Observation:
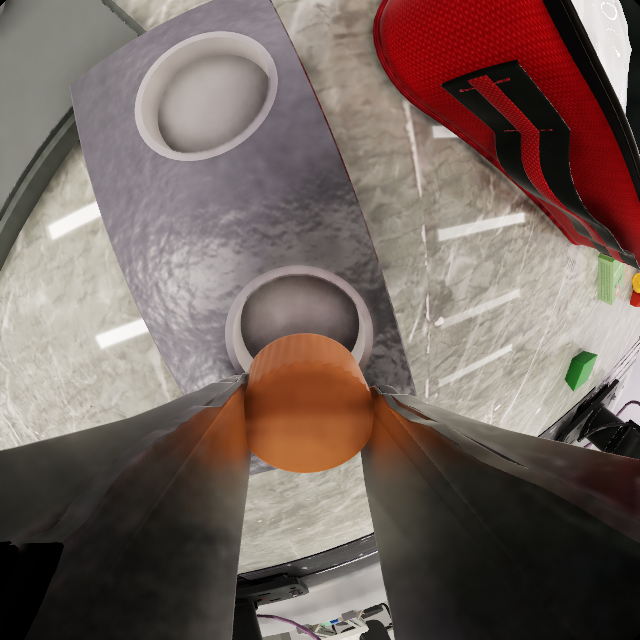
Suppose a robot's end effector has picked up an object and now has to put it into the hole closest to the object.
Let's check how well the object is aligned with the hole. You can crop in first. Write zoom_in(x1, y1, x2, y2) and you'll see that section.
zoom_in(140, 210, 430, 500)
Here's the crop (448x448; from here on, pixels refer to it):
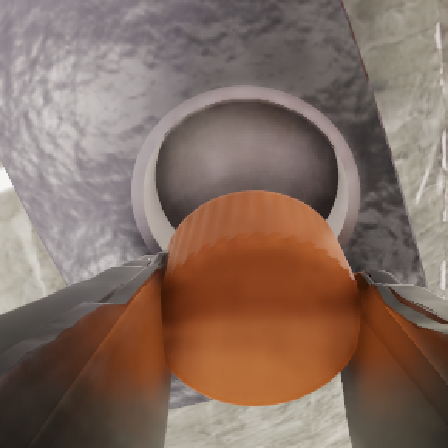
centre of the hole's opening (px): [245, 202]
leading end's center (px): [253, 275]
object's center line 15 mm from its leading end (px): [259, 332]
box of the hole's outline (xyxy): [143, 98, 348, 290]
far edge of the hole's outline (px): [242, 290]
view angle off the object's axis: 29°
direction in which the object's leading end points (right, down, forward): [-0.10, -0.29, 0.95]
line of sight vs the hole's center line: 22°
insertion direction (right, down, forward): [-0.04, -0.30, 0.95]
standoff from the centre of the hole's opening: 2.0 mm
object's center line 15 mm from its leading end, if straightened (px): [253, 334]
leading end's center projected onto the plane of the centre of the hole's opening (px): [253, 269]
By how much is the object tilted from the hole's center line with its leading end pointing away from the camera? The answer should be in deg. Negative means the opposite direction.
1
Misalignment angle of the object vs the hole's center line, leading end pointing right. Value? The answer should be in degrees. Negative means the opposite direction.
-3
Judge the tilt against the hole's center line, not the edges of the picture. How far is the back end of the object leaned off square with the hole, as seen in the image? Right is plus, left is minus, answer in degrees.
3°
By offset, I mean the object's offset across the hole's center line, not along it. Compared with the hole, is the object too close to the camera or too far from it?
Too far
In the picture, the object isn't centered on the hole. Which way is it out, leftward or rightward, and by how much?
Rightward, 1.7 mm
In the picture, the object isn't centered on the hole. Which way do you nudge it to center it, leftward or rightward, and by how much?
Leftward, 1.7 mm
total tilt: 3°
